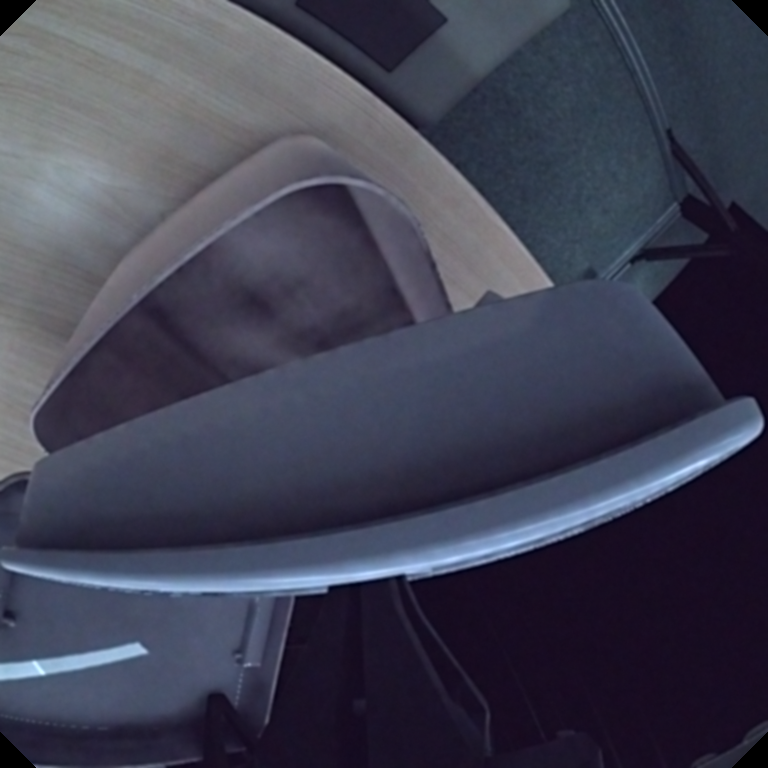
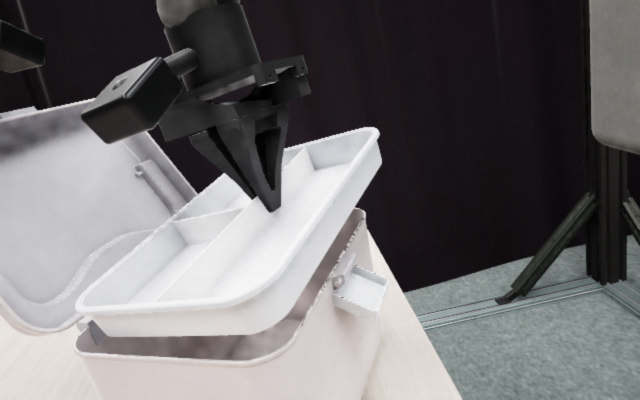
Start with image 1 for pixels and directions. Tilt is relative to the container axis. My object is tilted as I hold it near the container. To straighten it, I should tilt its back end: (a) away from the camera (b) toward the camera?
b

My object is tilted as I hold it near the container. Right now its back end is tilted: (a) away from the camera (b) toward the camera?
a

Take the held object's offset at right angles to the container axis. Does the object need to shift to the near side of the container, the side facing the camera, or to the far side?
far

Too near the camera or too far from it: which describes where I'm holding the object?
Too near the camera.

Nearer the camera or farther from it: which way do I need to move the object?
Farther from it.

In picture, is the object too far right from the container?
Yes

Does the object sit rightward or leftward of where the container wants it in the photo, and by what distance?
Rightward, 21.2 mm

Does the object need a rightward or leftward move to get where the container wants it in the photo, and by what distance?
Leftward, 21.2 mm

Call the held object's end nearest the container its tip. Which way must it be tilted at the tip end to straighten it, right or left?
left

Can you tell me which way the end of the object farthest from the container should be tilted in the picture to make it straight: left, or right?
Right
